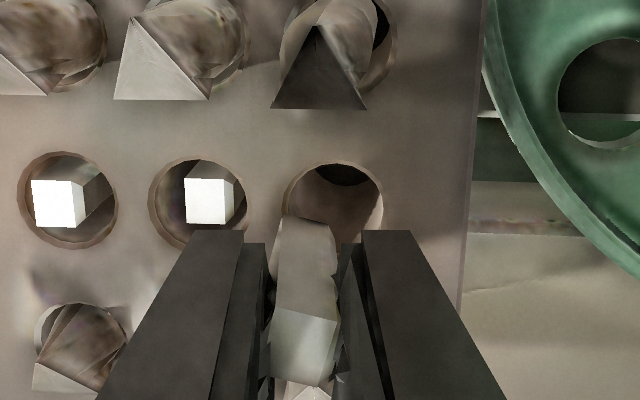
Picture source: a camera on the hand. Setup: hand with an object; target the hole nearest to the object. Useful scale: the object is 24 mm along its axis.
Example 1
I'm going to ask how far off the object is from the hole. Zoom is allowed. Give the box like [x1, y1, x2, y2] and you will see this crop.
[160, 70, 490, 400]
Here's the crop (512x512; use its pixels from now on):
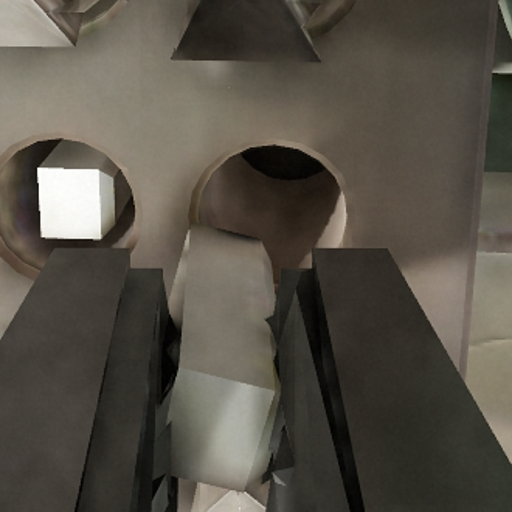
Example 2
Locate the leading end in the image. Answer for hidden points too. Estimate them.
(221, 271)
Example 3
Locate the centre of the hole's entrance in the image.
(271, 218)
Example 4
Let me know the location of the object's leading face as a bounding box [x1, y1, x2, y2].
[169, 221, 274, 320]
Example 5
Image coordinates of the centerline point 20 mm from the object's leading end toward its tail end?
(220, 401)
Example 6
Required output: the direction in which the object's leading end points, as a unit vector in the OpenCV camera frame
[-0.02, -0.29, 0.96]
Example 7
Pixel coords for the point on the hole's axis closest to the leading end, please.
(261, 276)
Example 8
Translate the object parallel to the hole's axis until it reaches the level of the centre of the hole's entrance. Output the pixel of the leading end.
(236, 213)
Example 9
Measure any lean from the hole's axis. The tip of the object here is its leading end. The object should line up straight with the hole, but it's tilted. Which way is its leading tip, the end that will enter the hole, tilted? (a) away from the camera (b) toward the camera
a
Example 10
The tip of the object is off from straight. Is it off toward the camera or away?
away
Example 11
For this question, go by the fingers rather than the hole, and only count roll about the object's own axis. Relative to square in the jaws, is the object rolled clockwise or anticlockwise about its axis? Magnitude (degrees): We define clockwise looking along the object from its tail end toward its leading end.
Clockwise, 15.0°
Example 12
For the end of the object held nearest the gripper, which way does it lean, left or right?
right
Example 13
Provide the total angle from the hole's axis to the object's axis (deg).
6.0°
